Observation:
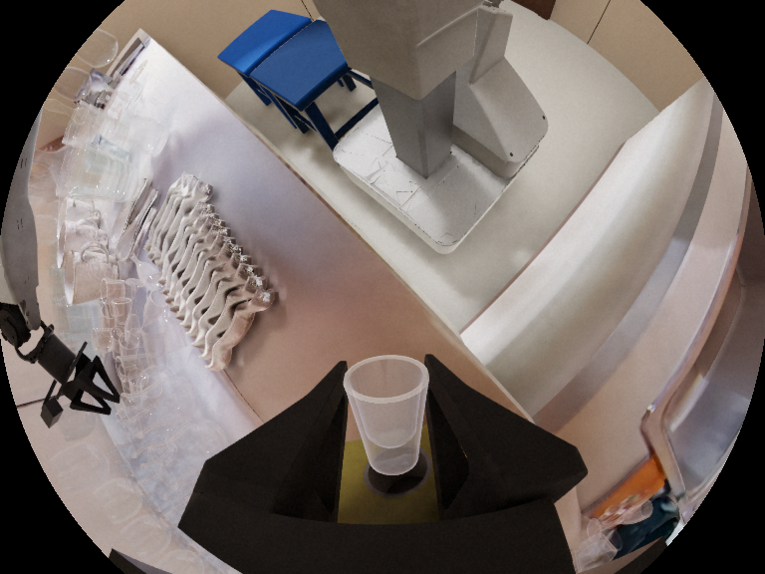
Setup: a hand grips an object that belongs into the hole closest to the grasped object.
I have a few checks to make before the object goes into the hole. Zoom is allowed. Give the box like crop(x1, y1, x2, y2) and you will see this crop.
crop(280, 340, 470, 530)
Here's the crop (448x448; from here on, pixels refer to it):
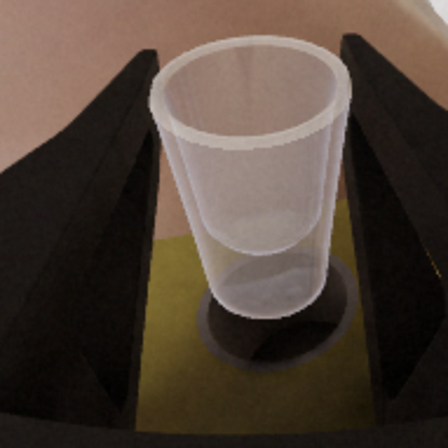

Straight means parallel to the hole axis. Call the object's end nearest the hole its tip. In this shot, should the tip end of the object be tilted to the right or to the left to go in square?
It should be tilted to the right.

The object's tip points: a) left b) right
a

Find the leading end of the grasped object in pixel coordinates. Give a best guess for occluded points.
[267, 277]

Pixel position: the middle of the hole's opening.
[276, 304]

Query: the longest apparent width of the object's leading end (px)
117

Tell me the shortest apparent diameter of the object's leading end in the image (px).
84

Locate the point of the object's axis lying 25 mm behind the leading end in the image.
[259, 194]

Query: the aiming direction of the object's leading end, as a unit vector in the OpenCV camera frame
[0.08, 0.97, 0.23]

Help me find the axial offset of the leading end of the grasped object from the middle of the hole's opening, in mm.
5.7

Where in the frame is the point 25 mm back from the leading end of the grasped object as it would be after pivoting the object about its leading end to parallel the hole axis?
[233, 199]

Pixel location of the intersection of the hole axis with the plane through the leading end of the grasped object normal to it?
[269, 289]

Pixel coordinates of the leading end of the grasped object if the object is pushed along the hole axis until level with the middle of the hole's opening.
[274, 291]

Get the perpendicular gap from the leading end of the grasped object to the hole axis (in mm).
3.7
